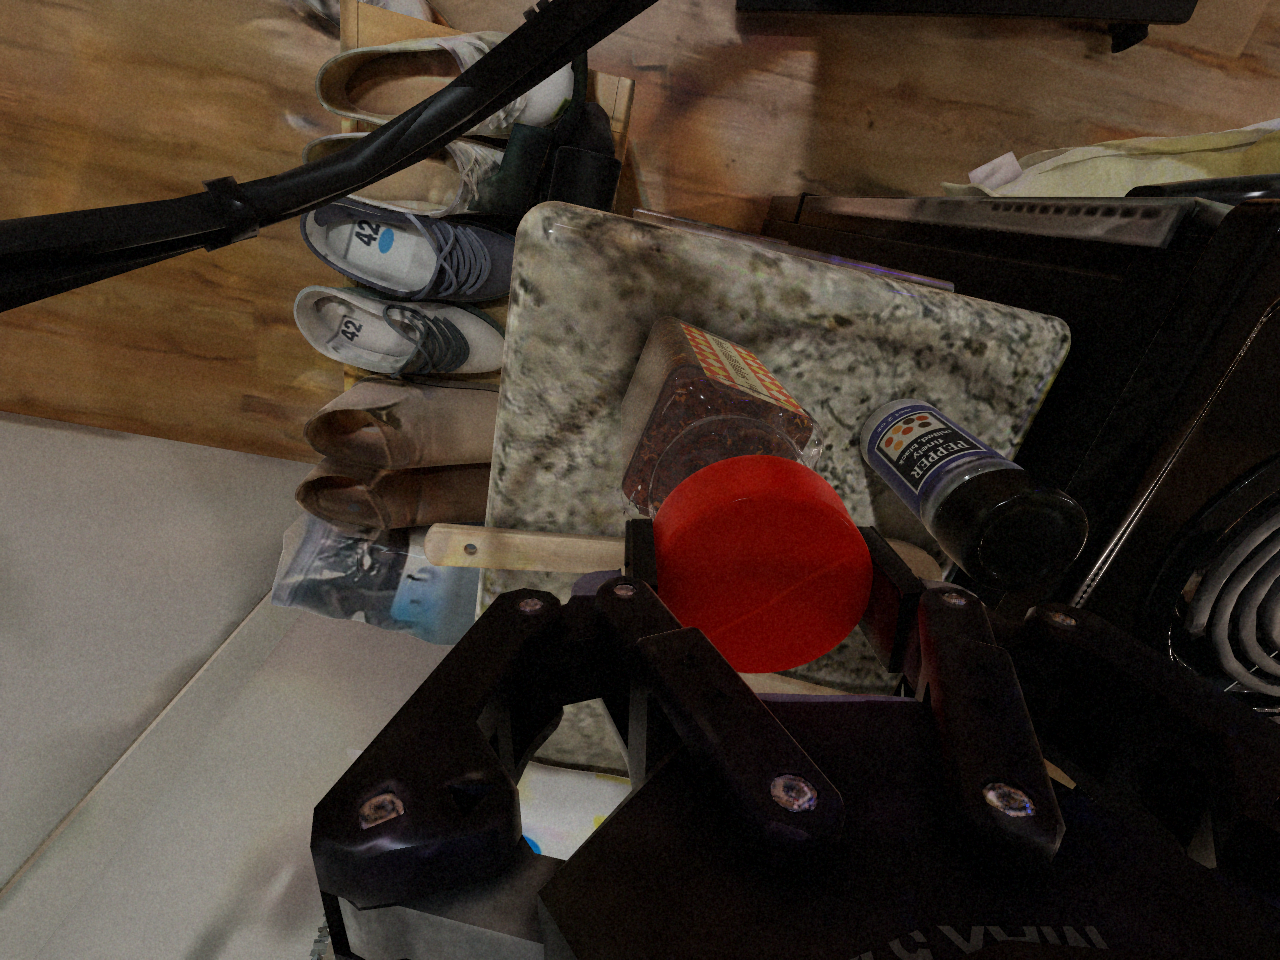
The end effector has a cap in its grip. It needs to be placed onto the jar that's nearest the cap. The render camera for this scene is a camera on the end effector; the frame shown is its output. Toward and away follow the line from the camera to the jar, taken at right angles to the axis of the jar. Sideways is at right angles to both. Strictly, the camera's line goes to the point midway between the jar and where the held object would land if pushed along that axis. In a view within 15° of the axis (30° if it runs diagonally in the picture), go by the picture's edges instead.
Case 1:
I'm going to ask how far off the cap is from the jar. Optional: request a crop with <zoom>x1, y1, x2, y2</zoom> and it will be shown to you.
<zoom>590, 380, 900, 690</zoom>
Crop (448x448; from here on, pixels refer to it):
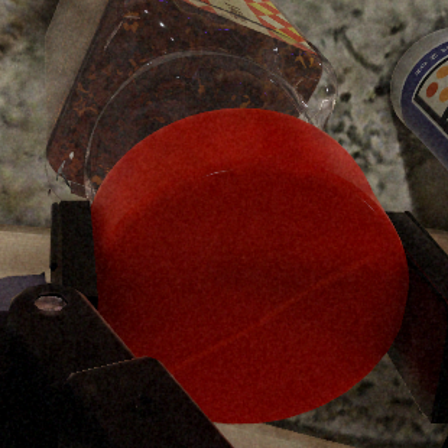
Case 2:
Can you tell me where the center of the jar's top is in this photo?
(217, 208)
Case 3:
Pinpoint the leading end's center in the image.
(228, 239)
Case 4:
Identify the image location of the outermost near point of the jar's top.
(179, 100)
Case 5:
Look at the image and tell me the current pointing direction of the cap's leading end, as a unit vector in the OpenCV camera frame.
[0.01, -0.43, 0.90]
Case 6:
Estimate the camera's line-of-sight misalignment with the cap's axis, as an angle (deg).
33.2°
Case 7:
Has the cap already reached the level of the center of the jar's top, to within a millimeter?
No
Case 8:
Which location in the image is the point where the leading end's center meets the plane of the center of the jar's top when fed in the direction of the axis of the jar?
(220, 217)
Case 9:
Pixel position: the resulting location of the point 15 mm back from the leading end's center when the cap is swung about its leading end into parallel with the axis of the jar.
(243, 284)
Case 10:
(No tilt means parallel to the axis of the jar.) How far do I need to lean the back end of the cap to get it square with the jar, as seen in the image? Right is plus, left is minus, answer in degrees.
1.9°
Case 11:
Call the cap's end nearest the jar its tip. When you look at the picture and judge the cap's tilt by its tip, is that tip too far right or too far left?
The tip is too far right.
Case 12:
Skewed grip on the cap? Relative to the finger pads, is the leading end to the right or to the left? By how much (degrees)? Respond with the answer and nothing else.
Right, 0.8°
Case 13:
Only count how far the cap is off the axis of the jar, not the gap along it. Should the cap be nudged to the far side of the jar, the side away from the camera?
No
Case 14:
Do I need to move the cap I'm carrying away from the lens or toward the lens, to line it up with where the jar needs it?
I need to move it toward the lens.
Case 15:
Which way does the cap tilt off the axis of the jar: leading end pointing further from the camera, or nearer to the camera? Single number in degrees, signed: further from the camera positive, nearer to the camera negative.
0.7
